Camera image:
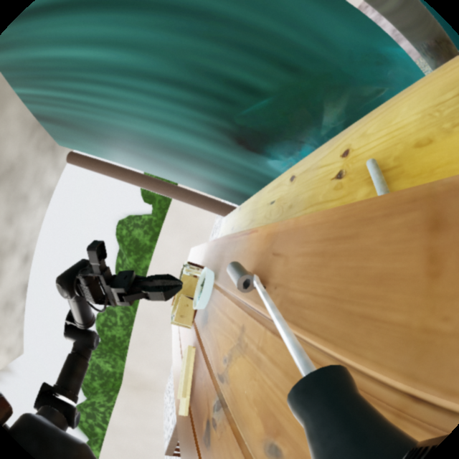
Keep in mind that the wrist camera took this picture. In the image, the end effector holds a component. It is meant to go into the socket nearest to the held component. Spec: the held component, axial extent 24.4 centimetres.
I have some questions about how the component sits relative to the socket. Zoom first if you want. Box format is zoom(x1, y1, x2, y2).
zoom(200, 230, 300, 330)
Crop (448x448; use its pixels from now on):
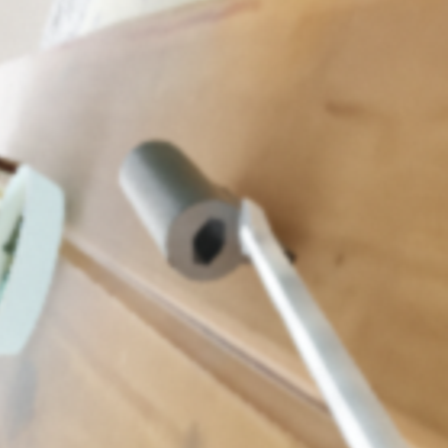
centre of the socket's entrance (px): (208, 242)
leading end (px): (242, 213)
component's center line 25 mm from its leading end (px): (262, 248)
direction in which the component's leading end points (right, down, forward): [-0.04, -0.04, 1.00]
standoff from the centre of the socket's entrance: 0 mm
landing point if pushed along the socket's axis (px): (242, 213)
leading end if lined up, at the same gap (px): (209, 242)
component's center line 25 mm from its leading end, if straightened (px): (281, 252)

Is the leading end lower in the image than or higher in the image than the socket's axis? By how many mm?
6 mm higher

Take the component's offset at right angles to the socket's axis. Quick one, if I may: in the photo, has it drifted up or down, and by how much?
Up, 6 mm

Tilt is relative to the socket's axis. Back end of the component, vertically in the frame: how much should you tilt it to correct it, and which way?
2.9°, down

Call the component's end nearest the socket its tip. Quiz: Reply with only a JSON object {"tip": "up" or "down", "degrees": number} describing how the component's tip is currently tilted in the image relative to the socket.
{"tip": "down", "degrees": 2.9}

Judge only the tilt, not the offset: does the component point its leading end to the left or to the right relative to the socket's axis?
right
